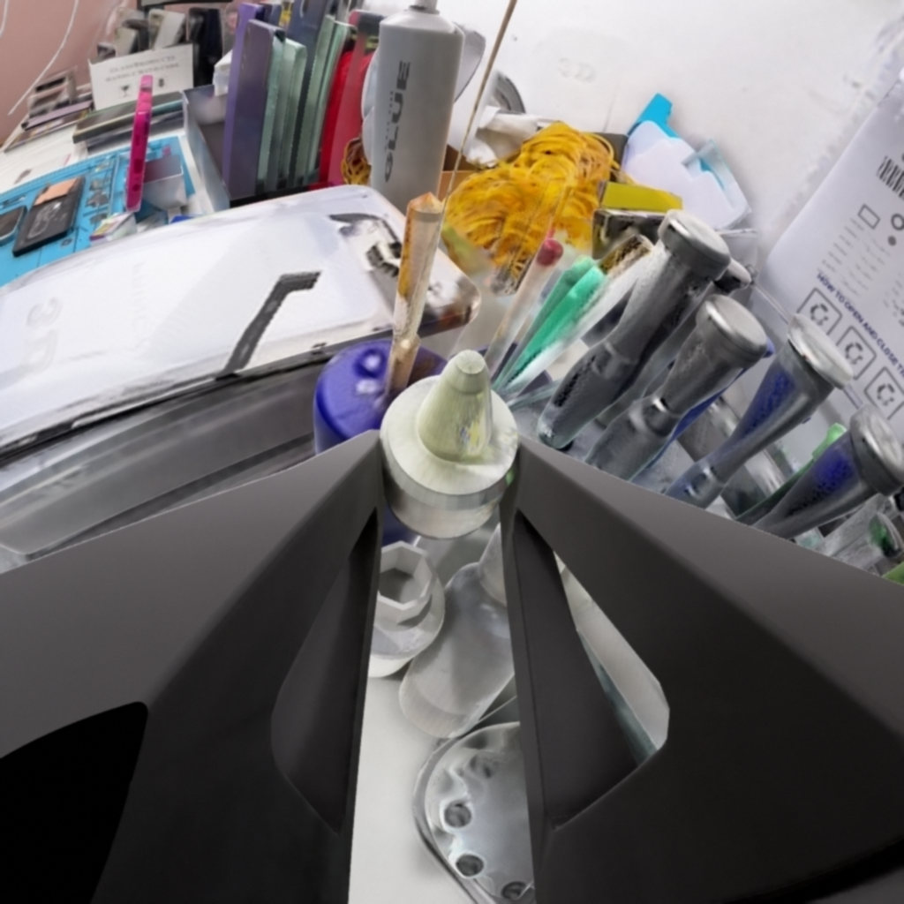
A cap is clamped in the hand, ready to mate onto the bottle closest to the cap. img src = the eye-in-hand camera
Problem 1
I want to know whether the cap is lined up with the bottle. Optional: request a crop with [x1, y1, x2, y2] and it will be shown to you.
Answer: [210, 220, 720, 730]
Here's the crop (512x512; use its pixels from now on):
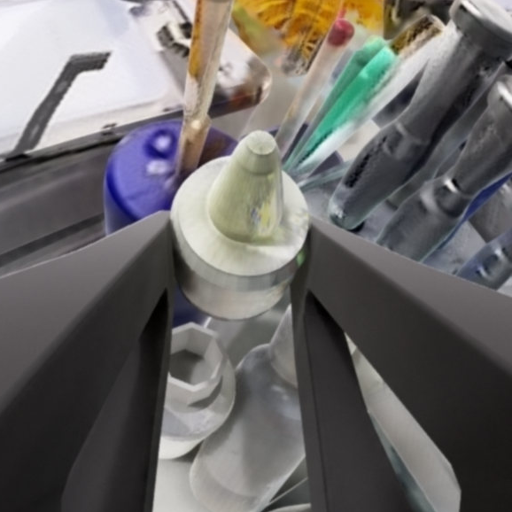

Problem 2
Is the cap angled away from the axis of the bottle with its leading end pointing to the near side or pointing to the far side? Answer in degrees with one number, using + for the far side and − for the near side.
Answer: 8

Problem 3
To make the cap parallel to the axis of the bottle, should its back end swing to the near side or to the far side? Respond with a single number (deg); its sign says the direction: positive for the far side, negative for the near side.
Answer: 8

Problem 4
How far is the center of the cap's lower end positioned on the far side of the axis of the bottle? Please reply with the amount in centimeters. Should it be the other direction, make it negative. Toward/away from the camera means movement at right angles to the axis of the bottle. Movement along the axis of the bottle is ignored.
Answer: 0.9

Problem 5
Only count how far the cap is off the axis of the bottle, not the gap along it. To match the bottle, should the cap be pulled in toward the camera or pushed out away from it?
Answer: Pulled in
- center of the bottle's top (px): [192, 356]
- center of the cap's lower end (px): [230, 265]
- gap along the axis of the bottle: 3.3 cm
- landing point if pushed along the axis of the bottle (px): [206, 326]
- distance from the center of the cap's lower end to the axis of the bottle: 0.9 cm
